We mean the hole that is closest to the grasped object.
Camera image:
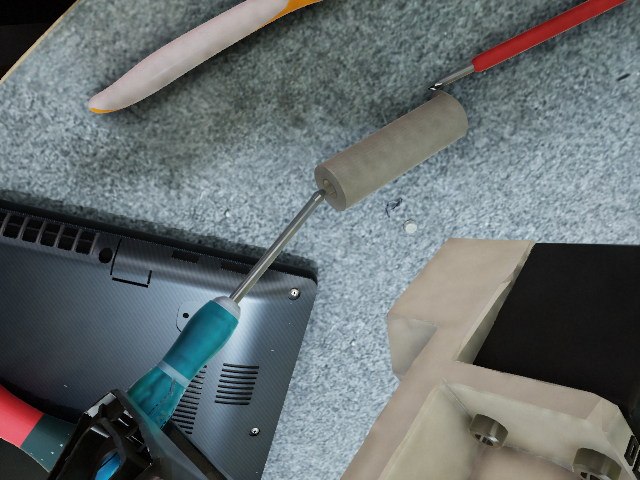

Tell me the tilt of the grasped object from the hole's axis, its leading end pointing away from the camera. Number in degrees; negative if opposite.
2

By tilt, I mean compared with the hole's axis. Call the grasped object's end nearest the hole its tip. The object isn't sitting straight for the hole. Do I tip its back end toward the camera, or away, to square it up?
Away
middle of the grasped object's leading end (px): [323, 190]
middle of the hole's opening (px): [329, 188]
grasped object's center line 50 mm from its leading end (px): [236, 301]
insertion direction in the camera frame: [0.79, -0.51, 0.35]
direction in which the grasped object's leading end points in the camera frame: [0.57, -0.75, 0.34]
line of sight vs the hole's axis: 66°
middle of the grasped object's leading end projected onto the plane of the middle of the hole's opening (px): [329, 187]
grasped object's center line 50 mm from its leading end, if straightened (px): [202, 263]
